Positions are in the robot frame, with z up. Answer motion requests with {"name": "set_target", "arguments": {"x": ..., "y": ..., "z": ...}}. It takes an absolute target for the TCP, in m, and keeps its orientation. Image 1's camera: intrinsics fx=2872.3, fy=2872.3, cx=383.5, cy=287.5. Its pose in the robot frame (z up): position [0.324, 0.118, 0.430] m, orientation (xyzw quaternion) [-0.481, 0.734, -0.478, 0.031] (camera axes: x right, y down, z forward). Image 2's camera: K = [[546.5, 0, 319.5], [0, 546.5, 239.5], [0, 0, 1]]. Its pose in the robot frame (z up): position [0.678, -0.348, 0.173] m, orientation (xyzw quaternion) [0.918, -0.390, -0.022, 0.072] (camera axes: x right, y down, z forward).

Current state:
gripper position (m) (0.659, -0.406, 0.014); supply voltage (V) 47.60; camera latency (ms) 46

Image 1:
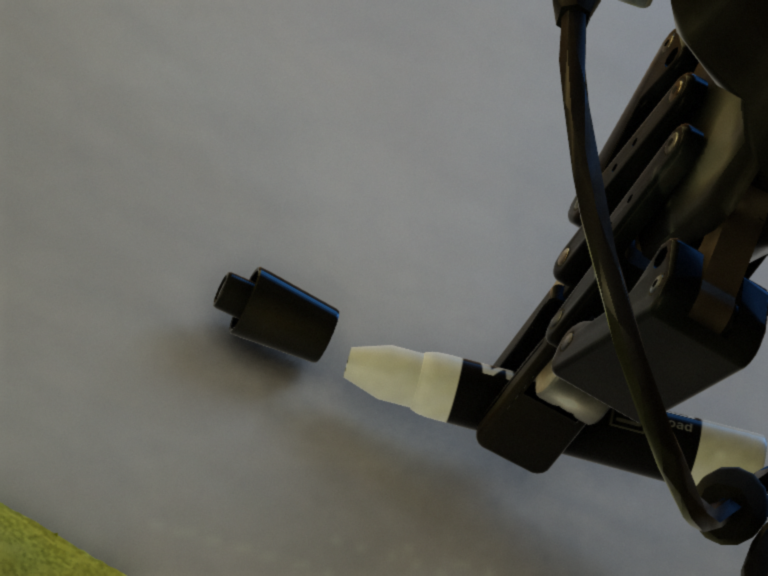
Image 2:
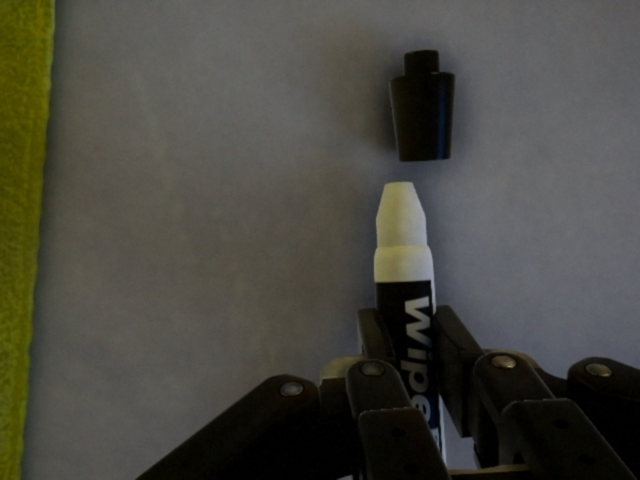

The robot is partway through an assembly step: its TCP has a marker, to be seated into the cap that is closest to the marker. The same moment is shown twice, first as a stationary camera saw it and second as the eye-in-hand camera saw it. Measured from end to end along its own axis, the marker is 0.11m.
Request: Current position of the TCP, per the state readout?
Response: (0.659, -0.406, 0.014)
